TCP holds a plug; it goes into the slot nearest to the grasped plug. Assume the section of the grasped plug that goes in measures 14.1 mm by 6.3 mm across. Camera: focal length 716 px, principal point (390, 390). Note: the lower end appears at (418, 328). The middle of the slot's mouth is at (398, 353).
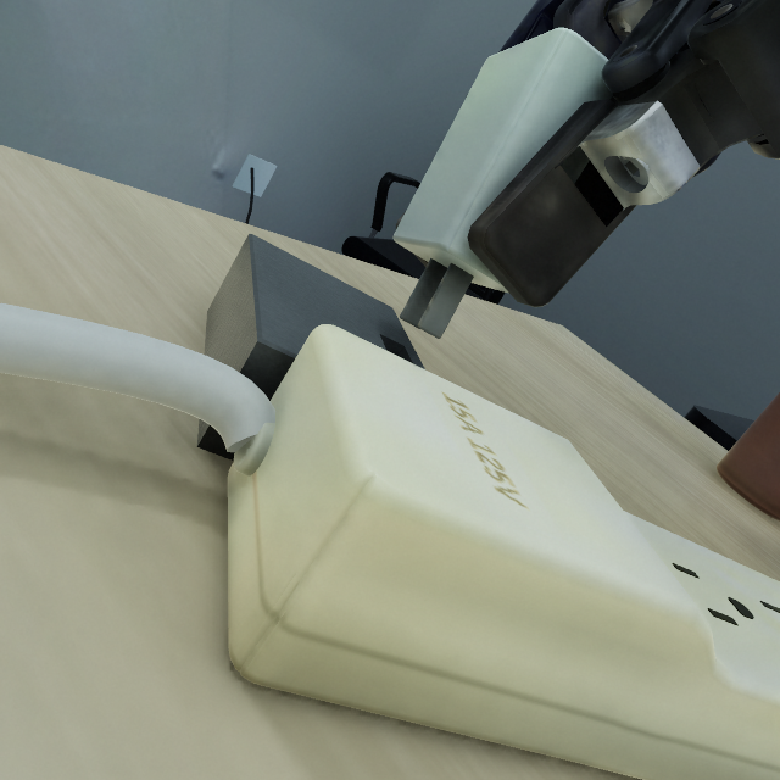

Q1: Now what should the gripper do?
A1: Tilt the plug's top 5° right and 14° toward the camera, pivoting on its lower end. Shift the plug 1 mm left. Then slide it straight in.
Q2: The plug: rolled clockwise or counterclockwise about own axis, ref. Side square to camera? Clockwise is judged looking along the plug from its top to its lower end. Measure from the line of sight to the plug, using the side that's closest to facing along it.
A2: Counterclockwise
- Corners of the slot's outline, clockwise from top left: (379, 333), (404, 346), (418, 373), (391, 360)
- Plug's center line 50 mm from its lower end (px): (526, 130)
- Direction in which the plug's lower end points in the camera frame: [-0.48, 0.88, 0.08]
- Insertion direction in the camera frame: [-0.52, 0.79, 0.31]
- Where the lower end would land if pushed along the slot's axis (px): (401, 355)
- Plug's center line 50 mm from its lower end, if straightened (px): (548, 130)
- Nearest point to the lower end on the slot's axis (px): (415, 326)
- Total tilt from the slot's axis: 14°
